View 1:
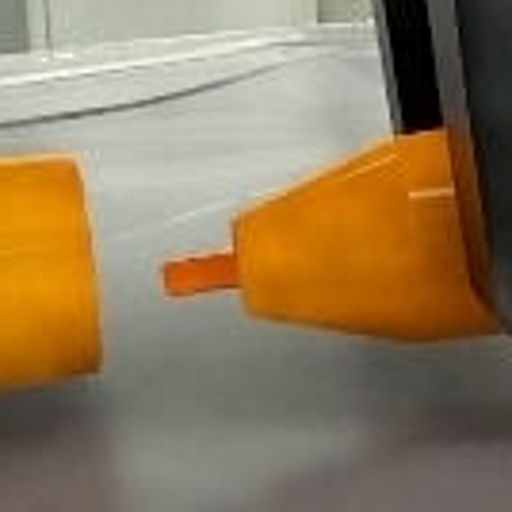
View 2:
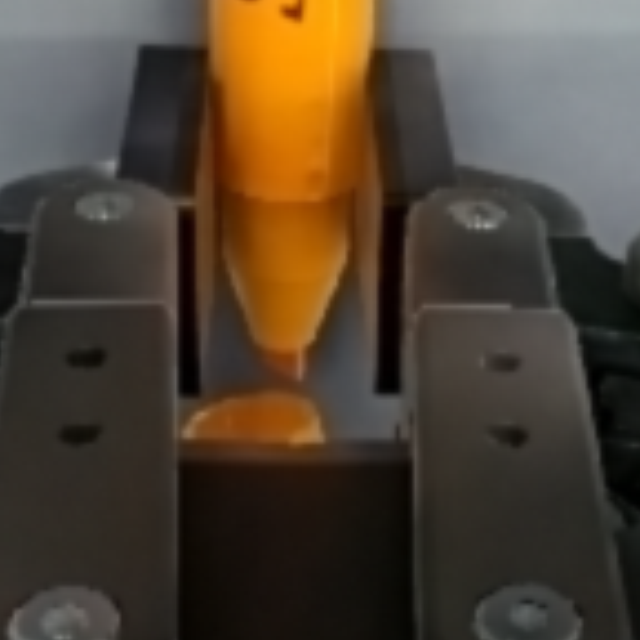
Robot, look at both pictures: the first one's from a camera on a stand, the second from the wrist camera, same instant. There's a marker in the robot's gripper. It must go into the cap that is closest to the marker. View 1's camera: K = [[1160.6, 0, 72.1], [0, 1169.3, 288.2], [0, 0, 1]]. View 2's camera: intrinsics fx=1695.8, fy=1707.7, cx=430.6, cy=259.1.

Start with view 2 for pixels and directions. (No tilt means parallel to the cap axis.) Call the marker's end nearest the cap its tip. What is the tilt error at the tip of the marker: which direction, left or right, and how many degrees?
Left, 11°
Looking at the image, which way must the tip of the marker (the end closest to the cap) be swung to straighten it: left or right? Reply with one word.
right
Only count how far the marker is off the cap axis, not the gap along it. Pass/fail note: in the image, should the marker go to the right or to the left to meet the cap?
To the left
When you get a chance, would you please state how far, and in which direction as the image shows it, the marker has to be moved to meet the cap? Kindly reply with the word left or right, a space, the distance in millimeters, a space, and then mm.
left 5.4 mm
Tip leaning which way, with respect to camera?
Away from the camera.
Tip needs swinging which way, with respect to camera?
Toward the camera.
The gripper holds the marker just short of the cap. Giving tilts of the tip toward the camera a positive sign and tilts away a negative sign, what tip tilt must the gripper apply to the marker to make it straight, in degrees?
+6°
